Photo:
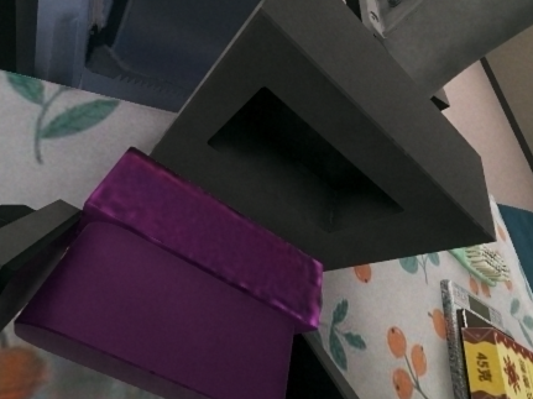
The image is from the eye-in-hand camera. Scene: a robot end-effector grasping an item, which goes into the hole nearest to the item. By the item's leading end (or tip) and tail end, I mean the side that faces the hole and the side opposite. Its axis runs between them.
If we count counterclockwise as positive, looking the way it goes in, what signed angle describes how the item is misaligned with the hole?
4°

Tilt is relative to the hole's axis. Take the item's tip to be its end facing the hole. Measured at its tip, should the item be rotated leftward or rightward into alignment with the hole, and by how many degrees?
Rightward, 3°

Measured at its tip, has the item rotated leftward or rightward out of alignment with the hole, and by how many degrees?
Leftward, 3°

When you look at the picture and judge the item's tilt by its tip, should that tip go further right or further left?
The tip should go further right.

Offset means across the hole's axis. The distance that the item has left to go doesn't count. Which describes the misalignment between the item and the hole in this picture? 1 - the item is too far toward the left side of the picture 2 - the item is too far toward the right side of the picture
1

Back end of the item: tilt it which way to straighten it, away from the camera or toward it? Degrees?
Away from the camera, 7°

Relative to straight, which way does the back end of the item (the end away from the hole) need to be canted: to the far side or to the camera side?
Far side

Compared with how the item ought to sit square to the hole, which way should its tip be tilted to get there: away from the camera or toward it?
Toward it
